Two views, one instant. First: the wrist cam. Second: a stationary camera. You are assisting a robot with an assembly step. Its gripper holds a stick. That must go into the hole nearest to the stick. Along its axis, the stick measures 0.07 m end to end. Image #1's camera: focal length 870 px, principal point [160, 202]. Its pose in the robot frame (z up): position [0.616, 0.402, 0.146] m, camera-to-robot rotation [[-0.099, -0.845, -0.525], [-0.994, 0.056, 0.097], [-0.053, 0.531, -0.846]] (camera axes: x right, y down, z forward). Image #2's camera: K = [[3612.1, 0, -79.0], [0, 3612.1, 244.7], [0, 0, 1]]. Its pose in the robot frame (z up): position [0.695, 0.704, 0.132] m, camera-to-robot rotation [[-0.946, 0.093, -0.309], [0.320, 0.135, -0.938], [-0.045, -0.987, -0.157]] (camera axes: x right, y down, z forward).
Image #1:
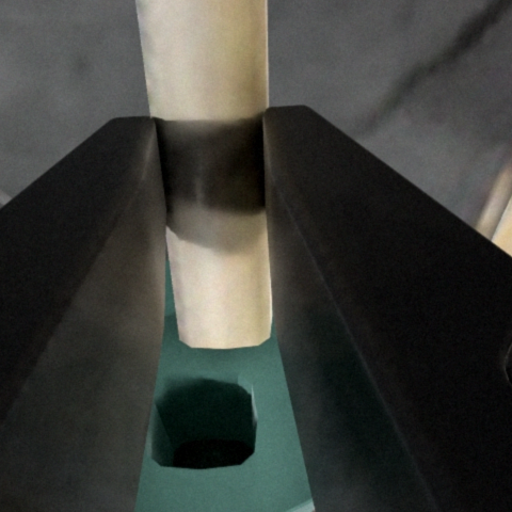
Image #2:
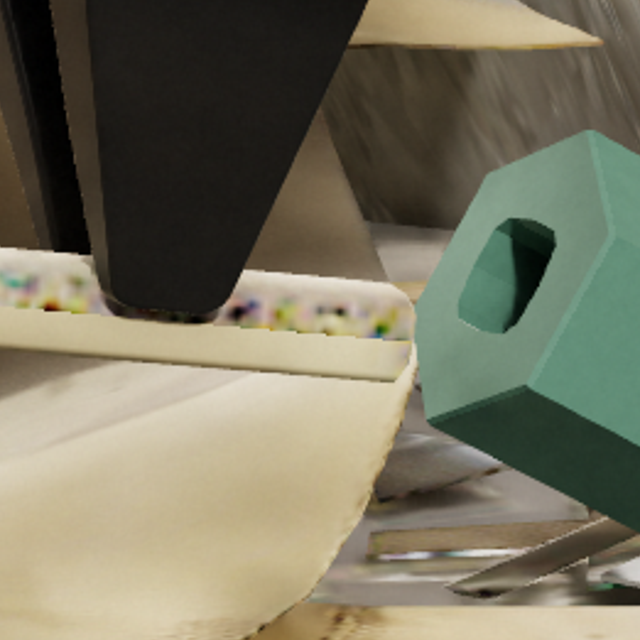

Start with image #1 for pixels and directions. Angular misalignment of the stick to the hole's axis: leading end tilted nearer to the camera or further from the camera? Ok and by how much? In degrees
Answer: Nearer, 20°

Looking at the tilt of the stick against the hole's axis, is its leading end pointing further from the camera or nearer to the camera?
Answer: Nearer

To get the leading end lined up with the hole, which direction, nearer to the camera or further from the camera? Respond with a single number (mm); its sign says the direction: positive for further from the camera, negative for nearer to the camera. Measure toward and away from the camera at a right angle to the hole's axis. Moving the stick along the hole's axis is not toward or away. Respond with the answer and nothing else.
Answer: -8.8

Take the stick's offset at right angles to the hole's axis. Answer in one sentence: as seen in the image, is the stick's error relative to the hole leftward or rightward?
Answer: Its error is rightward.

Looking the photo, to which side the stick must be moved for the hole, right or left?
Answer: Left
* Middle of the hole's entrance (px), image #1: [200, 418]
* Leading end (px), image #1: [224, 324]
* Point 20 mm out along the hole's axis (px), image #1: [188, 368]
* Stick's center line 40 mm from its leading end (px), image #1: [202, 16]
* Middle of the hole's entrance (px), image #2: [505, 275]
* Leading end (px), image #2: [395, 333]
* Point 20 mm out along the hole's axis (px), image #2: [331, 181]
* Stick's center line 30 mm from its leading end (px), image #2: [94, 306]
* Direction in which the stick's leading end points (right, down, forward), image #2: [0.94, 0.09, 0.32]
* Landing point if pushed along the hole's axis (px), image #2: [445, 359]
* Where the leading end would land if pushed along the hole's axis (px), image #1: [226, 340]
